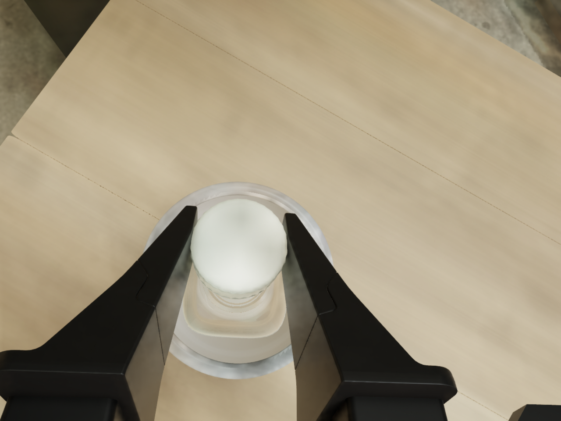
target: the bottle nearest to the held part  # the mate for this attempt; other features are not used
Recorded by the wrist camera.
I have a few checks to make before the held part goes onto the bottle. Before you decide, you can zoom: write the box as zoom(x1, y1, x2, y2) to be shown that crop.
zoom(140, 160, 330, 350)
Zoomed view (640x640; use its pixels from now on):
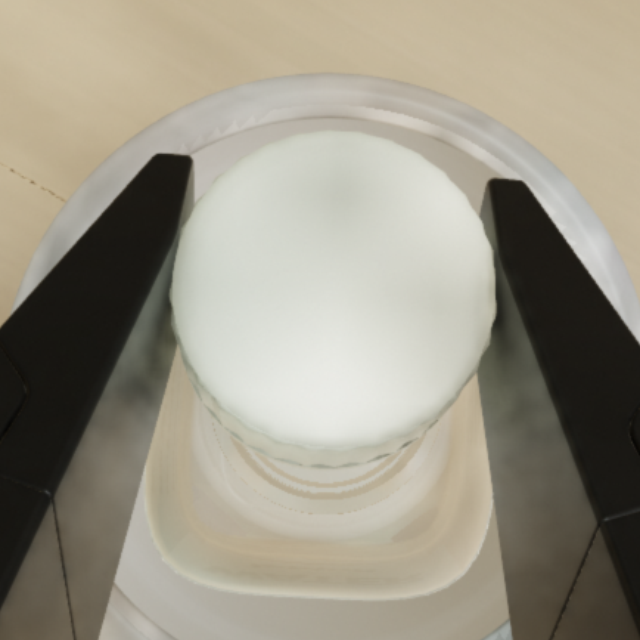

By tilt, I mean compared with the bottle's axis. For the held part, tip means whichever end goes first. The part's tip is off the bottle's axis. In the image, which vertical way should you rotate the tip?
Up

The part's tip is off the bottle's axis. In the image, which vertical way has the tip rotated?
Down

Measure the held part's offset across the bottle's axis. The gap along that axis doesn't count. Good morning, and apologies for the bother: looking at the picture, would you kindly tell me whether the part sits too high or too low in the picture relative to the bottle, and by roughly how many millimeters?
Too high, by 7.4 mm

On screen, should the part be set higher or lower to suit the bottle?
lower

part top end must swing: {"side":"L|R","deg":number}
{"side":"L","deg":2}

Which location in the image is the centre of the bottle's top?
[328, 390]

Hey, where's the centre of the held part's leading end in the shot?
[328, 320]

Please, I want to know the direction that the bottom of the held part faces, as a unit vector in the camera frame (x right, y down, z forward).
[-0.13, 0.28, 0.95]

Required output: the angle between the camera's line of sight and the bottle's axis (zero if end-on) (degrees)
1°

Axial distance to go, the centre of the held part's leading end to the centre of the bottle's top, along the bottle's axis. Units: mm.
Unclear from nearly end-on: probably 2 to 20 mm. A look from the side would help.

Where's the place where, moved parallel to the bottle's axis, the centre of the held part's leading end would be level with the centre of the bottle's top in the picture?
[327, 327]

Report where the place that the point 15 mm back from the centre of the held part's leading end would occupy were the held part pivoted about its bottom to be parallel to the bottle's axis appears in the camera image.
[330, 309]

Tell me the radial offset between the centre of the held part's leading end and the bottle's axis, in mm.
7.4 mm
